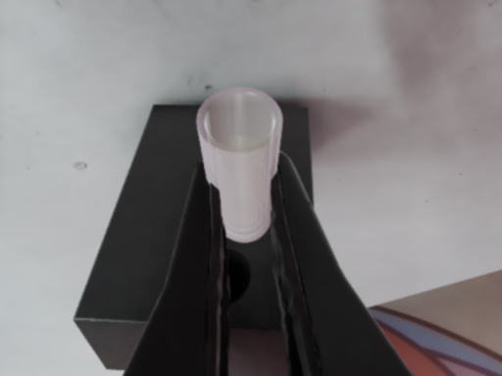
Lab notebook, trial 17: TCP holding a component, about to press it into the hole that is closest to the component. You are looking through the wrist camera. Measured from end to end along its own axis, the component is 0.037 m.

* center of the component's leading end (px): [243, 214]
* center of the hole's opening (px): [218, 275]
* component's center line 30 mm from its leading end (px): [240, 141]
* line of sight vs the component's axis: 28°
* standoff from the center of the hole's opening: 20 mm
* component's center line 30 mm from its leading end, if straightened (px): [237, 117]
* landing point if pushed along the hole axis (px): [245, 260]
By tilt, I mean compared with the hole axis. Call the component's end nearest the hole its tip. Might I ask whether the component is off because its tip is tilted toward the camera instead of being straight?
No
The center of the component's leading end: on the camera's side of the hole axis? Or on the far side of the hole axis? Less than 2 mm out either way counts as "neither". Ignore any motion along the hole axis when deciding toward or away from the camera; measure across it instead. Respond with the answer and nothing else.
far side
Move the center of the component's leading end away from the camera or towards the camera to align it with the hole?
towards
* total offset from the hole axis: 9 mm
